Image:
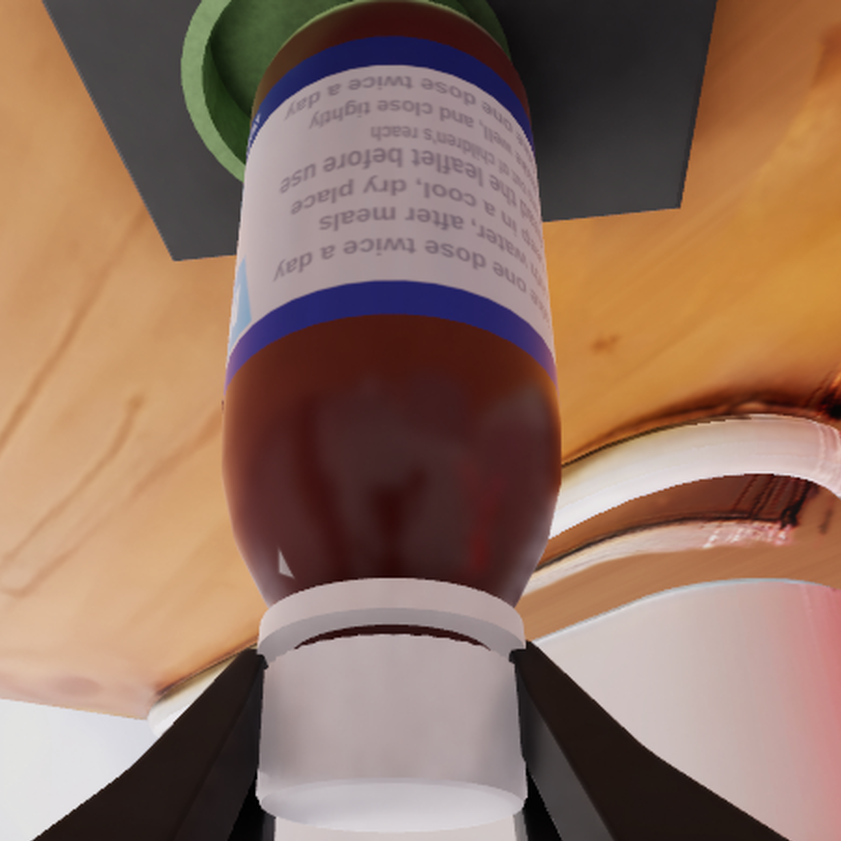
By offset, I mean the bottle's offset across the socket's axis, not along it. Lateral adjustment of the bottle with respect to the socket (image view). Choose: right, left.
Left
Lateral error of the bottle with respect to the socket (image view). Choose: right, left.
Right
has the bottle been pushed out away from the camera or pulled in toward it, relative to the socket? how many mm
pulled in toward the camera, 0.9 mm
